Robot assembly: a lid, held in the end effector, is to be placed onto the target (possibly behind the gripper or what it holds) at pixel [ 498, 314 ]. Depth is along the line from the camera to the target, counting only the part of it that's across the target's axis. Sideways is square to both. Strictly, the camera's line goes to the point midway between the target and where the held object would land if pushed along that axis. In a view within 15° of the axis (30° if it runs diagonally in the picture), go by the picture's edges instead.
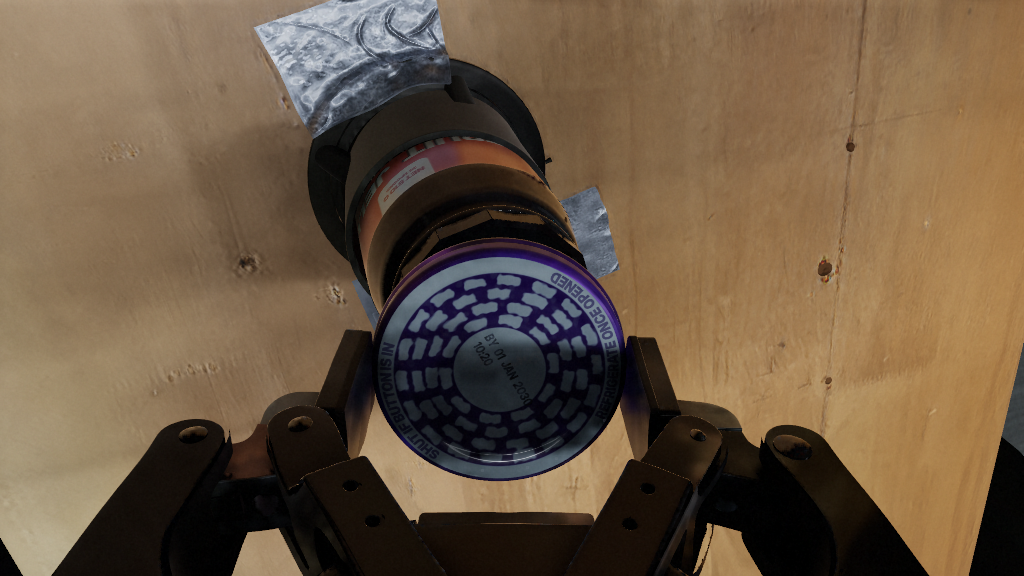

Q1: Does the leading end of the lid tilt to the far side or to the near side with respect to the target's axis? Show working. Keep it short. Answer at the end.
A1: Leading end at (499, 358)
10 mm back along its center line: (499, 374)
If it were straight, that would be at (508, 378)
The difference has a component of 6.2 px to the near side
At about 3.22 px/mm, that's 6.2 / 3.22 = 1.9 mm
Its rear end leans asin(1.9 / 10) = 11° that way, so its leading end points to the far side
So: far side
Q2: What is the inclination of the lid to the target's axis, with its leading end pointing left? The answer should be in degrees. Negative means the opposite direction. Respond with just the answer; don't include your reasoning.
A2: -9
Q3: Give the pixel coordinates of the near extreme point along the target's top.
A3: (458, 229)
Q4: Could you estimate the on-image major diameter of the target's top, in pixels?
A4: 202 px
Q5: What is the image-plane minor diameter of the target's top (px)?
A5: 172 px
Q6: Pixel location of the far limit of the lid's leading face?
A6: (544, 459)
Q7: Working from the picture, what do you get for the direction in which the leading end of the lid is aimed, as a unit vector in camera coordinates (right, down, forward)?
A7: [-0.03, -0.33, 0.94]
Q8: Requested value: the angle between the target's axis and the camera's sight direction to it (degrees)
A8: 31°
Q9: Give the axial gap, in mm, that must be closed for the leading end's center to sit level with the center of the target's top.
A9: 23.9 mm
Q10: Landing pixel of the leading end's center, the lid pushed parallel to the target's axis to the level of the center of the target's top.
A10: (480, 317)
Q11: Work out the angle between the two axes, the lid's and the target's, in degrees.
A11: 14°
